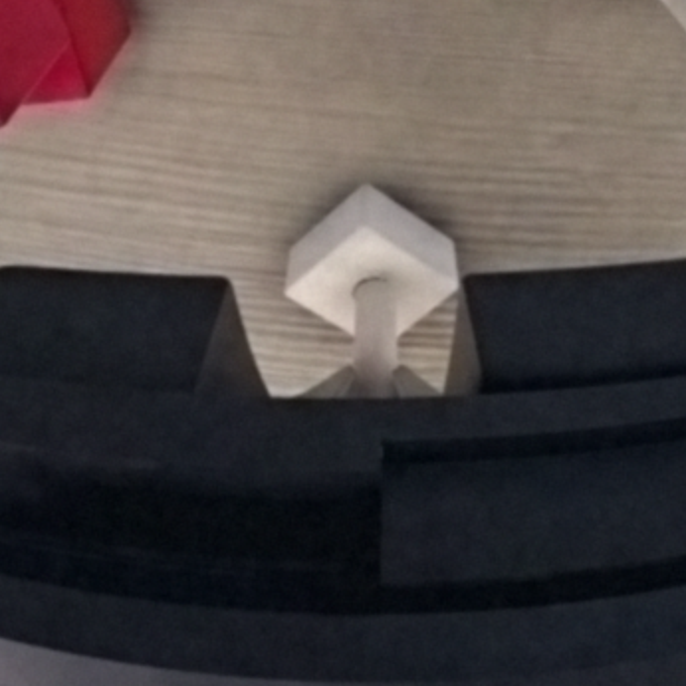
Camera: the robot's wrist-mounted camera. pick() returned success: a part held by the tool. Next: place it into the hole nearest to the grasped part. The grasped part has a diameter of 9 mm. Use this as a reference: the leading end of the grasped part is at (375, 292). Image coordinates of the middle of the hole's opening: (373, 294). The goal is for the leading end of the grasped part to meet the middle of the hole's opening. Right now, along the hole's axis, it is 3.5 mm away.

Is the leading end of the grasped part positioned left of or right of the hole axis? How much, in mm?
0 mm
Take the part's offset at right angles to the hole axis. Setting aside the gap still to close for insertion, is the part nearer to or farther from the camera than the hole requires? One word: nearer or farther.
nearer
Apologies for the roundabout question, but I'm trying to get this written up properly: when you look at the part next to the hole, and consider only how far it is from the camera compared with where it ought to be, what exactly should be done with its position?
Move it farther from the camera
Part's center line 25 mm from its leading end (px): (375, 379)
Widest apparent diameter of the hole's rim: 41 px
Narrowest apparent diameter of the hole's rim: 29 px
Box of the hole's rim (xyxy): [353, 279, 394, 308]
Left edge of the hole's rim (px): (352, 294)
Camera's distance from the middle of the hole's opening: 18.2 cm
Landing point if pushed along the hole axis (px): (375, 281)
